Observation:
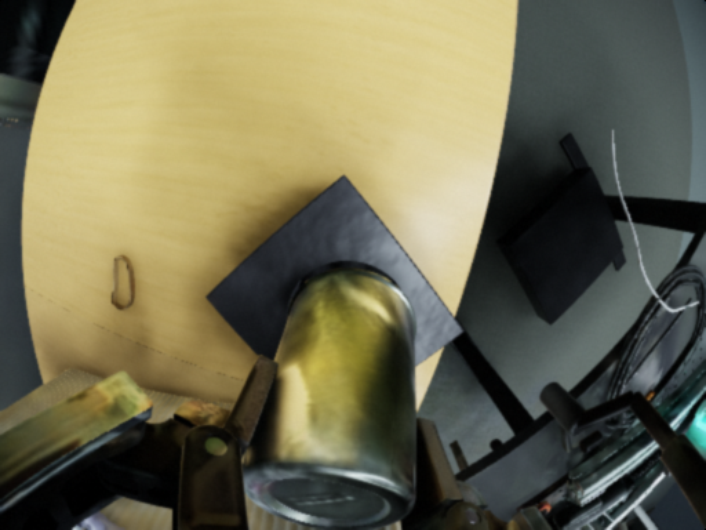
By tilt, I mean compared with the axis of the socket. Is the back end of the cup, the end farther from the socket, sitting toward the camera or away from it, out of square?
Away from it
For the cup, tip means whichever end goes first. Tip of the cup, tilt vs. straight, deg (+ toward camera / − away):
10°
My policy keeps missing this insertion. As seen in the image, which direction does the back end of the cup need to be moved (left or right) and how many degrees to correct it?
Right, 4 degrees
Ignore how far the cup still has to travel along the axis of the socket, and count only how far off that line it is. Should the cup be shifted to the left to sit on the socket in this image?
Yes
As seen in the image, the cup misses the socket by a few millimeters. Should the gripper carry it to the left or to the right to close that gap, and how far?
To the left, 1 mm
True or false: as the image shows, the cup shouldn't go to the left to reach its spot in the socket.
False
